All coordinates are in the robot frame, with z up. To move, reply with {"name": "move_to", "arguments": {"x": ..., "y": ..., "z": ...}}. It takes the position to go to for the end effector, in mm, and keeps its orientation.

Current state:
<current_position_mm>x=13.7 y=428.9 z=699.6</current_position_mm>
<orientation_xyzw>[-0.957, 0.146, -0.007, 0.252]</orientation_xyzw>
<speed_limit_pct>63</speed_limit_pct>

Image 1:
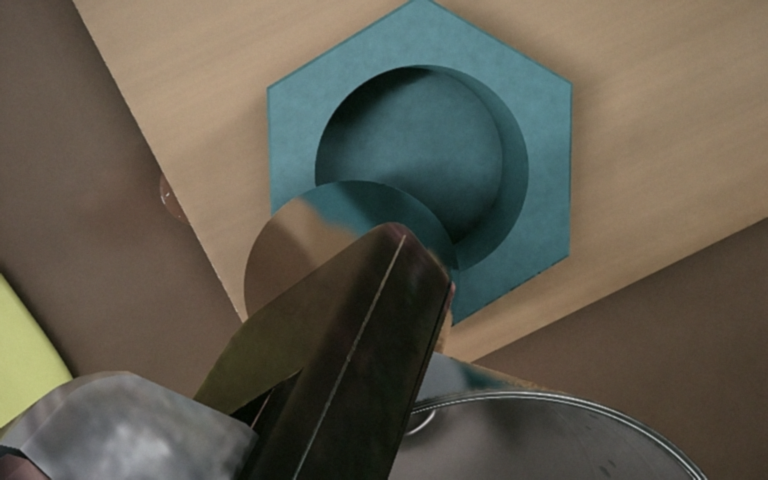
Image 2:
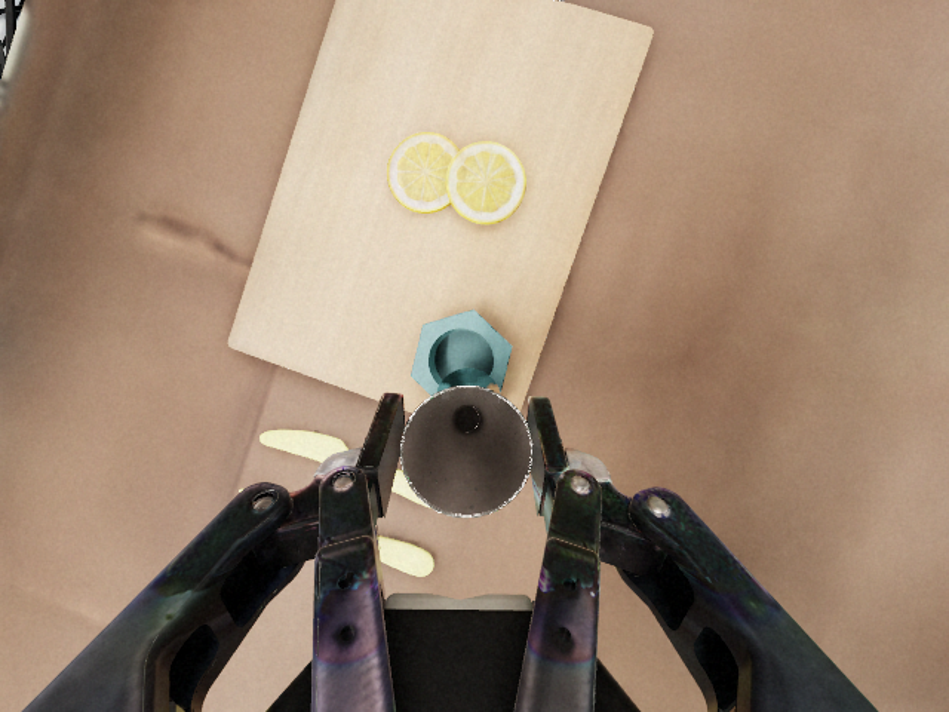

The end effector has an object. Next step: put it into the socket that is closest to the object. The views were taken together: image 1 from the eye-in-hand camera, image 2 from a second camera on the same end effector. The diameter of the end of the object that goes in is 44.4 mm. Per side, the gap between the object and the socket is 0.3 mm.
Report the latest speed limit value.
63%
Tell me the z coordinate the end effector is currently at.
699.6
